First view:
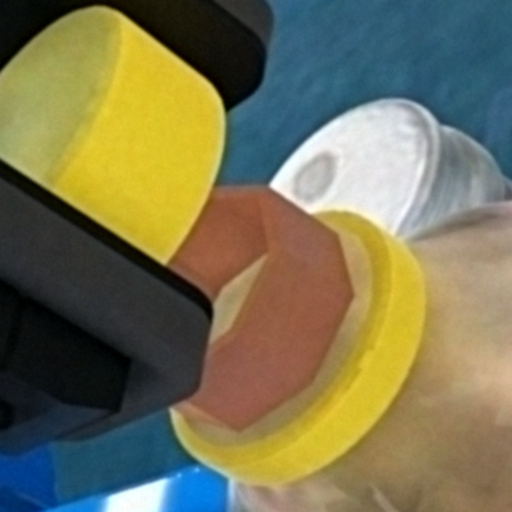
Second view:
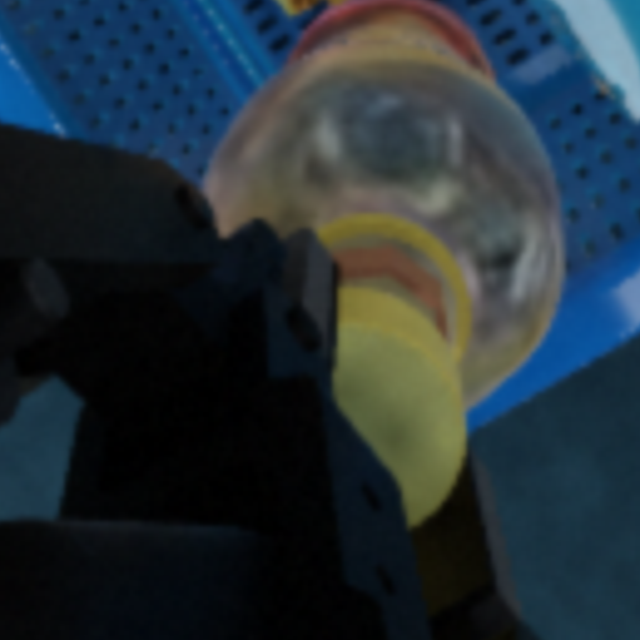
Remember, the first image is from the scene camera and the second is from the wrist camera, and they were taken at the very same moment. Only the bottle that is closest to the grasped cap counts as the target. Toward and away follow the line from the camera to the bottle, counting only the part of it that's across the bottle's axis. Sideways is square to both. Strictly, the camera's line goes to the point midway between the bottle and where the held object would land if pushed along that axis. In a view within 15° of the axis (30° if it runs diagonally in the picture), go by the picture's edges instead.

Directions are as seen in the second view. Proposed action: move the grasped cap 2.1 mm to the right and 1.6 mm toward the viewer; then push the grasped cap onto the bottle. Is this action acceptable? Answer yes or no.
Yes. It's already straight, so go ahead.
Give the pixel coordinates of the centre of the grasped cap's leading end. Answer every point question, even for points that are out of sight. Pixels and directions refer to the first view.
[116, 215]
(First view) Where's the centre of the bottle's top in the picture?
[190, 283]
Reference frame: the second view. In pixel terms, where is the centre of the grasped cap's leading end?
[352, 387]
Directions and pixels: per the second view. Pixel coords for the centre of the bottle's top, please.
[371, 344]
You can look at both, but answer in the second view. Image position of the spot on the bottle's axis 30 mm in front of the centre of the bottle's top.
[364, 438]
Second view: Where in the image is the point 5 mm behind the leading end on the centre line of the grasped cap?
[350, 404]
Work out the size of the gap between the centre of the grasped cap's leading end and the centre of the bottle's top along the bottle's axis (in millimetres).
12.0 mm
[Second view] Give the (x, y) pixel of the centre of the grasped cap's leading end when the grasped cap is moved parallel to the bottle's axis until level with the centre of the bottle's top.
[355, 353]
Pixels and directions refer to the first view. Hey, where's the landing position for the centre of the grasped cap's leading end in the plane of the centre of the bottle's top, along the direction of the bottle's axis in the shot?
[208, 275]
